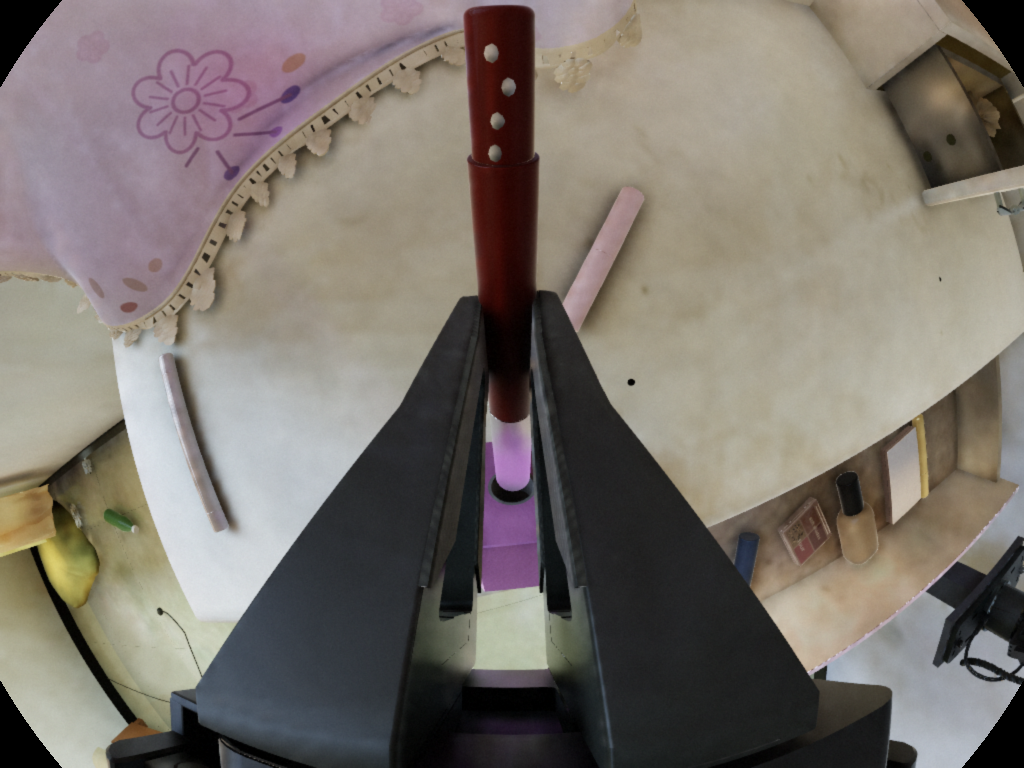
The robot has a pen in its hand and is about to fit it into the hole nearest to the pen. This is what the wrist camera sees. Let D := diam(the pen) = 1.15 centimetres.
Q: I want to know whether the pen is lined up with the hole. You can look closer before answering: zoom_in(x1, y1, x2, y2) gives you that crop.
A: zoom_in(360, 350, 560, 550)
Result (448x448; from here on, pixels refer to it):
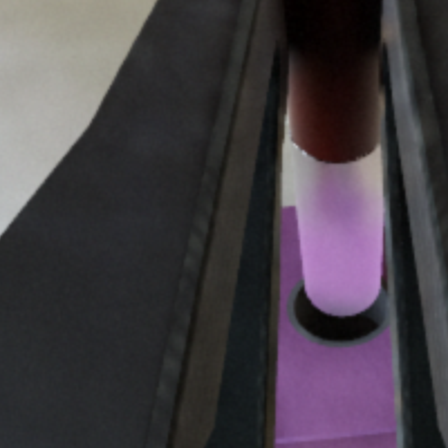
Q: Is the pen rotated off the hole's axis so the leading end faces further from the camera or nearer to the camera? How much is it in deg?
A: Further, 15.0°
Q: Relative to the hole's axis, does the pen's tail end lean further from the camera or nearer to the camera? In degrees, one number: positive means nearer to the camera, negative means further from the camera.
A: 15.0
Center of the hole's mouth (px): x=341, y=304
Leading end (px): x=342, y=284
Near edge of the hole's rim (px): x=343, y=341
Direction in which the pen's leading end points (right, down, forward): [0.02, 0.64, 0.77]
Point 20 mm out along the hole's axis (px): x=336, y=213
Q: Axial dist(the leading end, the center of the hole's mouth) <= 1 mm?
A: No
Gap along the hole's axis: 5.1 mm
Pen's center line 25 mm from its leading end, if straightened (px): x=336, y=160
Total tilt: 15.0°
